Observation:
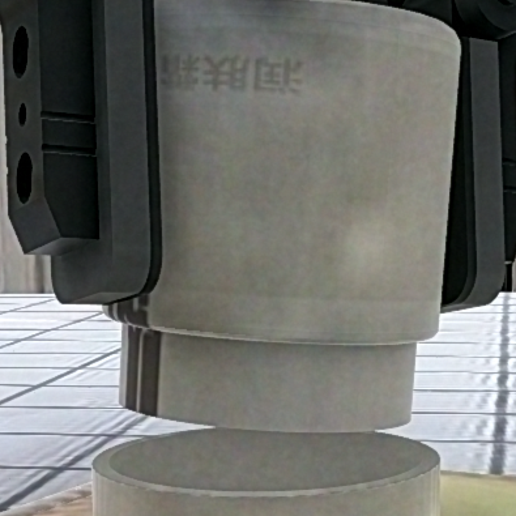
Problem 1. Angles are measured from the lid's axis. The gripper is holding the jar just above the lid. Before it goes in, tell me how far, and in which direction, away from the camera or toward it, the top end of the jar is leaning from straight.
2 degrees, away from the camera
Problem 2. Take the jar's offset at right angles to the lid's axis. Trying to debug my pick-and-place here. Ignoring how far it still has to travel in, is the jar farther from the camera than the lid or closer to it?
Farther
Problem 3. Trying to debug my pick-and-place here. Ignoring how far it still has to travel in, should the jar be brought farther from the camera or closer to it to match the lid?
Closer
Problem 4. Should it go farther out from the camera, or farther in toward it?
Farther in toward the camera, 12 mm.
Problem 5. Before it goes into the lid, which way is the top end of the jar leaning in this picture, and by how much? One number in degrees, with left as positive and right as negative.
-4°
